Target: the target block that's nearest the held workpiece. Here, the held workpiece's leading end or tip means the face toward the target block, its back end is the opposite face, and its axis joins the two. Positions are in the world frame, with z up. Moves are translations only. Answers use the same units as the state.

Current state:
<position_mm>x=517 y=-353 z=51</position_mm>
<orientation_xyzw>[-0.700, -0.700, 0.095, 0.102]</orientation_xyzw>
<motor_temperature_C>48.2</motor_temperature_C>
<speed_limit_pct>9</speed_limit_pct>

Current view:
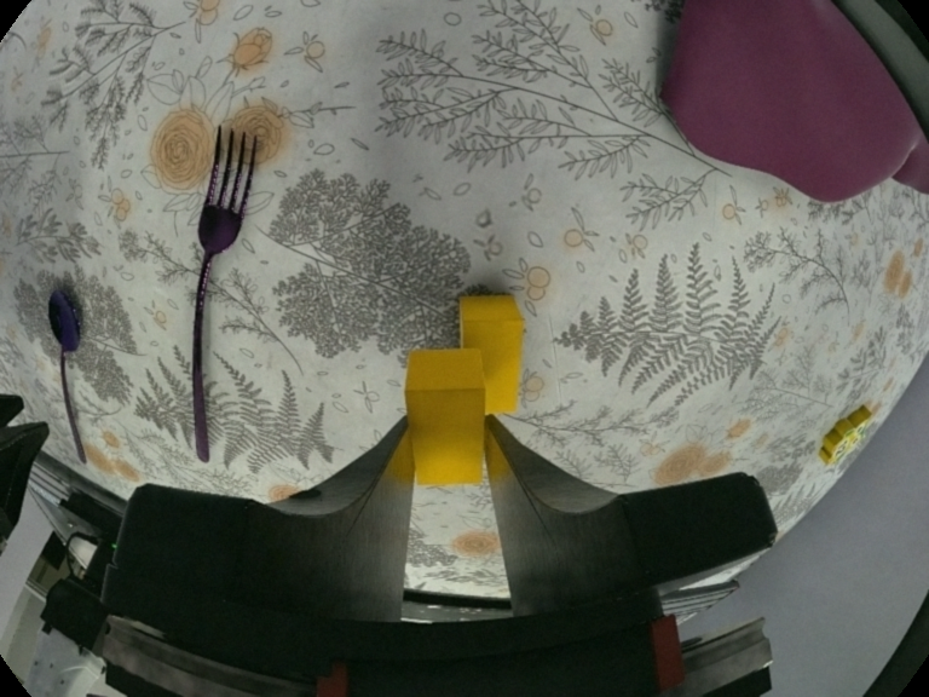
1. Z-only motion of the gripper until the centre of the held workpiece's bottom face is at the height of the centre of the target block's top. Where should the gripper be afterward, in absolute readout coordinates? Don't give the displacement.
x=517 y=-353 z=38
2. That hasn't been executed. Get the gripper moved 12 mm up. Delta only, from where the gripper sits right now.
x=0 y=0 z=12
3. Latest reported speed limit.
9%
